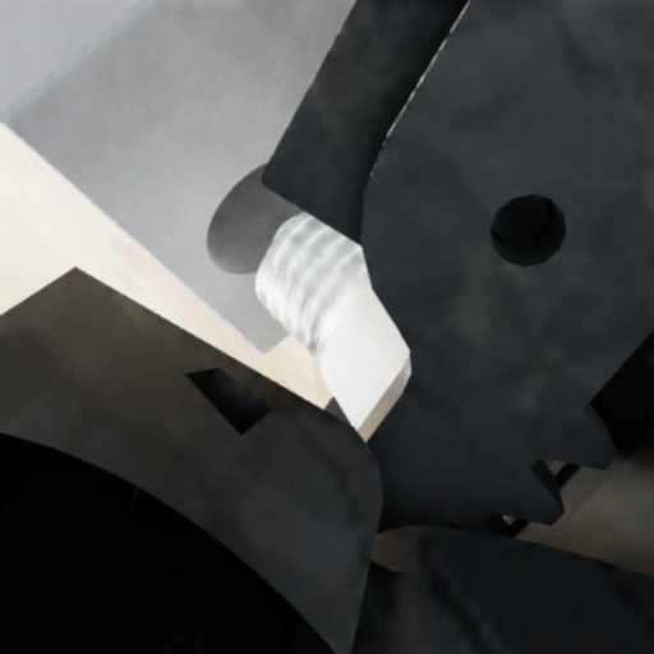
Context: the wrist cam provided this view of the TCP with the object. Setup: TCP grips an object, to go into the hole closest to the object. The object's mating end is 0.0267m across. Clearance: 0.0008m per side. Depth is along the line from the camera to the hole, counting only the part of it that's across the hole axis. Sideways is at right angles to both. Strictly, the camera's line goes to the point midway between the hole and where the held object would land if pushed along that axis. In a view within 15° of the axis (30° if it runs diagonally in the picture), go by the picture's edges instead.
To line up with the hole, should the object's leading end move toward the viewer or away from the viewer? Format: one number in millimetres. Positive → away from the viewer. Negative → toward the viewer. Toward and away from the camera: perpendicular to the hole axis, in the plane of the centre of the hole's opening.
-5
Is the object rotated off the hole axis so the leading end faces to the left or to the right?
left
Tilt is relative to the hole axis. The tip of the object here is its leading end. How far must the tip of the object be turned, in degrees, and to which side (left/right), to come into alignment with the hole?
6 degrees, right
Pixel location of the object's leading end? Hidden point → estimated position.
(286, 231)
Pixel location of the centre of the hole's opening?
(274, 217)
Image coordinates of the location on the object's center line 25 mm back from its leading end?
(375, 311)
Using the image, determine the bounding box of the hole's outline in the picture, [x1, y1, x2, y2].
[206, 152, 336, 274]
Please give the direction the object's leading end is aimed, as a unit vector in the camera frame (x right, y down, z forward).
[-0.65, -0.63, 0.43]
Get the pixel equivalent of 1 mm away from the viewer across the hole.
3.2
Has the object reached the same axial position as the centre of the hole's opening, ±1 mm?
yes
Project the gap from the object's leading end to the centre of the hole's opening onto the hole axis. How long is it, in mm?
1 mm
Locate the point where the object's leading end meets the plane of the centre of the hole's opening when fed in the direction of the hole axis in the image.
(283, 227)
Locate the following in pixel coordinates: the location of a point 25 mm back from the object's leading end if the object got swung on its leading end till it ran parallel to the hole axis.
(363, 321)
